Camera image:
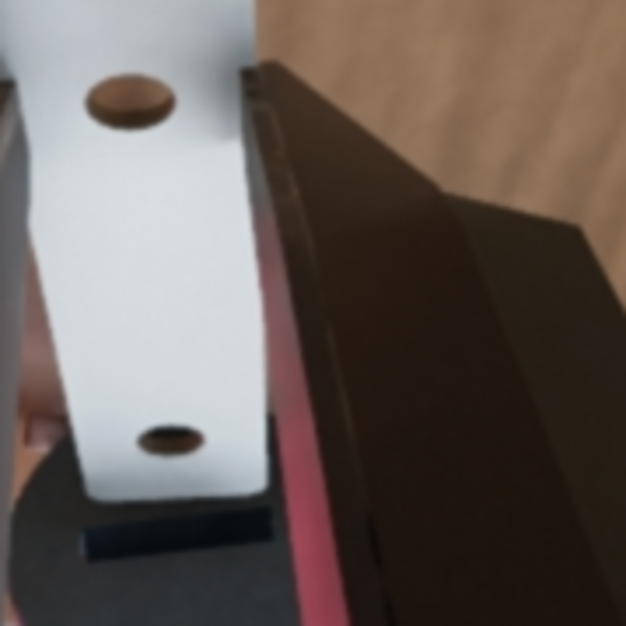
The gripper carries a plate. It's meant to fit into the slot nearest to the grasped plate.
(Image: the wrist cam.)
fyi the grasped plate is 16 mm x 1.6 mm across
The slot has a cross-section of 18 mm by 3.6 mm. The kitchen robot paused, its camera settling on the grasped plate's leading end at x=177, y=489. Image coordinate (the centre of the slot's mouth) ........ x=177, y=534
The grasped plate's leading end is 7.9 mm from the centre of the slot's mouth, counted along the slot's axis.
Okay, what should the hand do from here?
Swing the plate's back end 10.5° farther from the camera, pivoting on its leading end. Turn it 4.0° counterclockwise, as seen from its back end. Move the plate 0.7 mm farther from the camera. Then push it straight in.
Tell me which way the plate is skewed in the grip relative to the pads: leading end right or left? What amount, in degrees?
Right, 0.4°
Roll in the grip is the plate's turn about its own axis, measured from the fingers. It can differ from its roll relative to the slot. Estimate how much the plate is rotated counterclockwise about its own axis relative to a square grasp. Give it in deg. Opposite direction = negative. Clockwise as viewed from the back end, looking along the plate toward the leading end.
-1.2
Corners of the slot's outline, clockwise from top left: x=81, y=528, x=271, y=506, x=276, y=540, x=82, y=563
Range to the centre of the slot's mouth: 15.3 cm
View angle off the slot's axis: 33.6°
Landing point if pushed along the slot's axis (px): x=183, y=540
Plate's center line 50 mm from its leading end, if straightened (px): x=130, y=61
